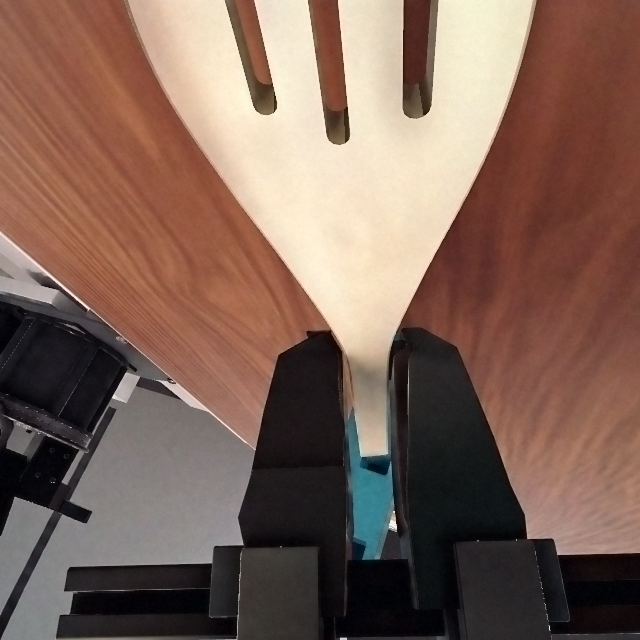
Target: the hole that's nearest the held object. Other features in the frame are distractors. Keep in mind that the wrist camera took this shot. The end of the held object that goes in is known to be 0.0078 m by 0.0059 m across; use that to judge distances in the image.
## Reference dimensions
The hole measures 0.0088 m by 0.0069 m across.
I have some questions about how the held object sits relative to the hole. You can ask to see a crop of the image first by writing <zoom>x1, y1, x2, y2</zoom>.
<zoom>320, 400, 420, 500</zoom>
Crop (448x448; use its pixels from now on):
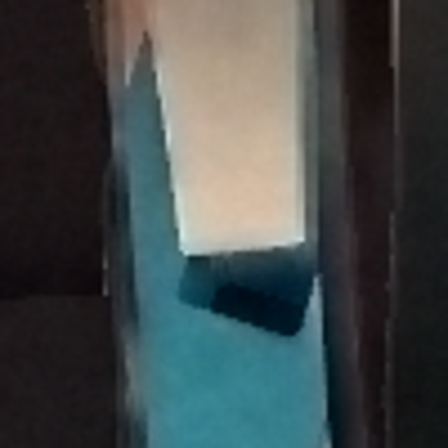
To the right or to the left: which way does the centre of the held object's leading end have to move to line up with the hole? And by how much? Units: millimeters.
0 mm
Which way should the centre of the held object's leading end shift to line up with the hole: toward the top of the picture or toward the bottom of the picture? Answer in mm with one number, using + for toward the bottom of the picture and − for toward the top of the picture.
0
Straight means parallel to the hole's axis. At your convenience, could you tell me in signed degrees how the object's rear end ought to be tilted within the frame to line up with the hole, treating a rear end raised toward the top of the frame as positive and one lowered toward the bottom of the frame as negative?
-2.3°
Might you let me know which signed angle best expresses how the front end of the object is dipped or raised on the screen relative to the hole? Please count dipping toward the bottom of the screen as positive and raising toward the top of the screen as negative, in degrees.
+2.3°
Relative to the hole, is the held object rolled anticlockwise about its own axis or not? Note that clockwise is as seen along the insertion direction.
yes
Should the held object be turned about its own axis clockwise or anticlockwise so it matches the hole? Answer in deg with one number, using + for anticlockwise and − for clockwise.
-20.6
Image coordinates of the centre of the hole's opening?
(250, 272)
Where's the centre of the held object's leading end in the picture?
(239, 209)
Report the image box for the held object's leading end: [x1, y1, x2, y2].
[177, 163, 302, 257]
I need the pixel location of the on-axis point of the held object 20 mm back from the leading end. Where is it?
(227, 108)
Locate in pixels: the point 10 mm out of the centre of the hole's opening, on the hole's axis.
(245, 238)
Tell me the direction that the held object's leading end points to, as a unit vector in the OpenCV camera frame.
[0.12, 0.49, 0.87]
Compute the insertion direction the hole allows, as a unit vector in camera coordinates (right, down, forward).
[0.13, 0.45, 0.88]
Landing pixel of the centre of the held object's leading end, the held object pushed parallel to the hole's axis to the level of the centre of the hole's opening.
(248, 271)
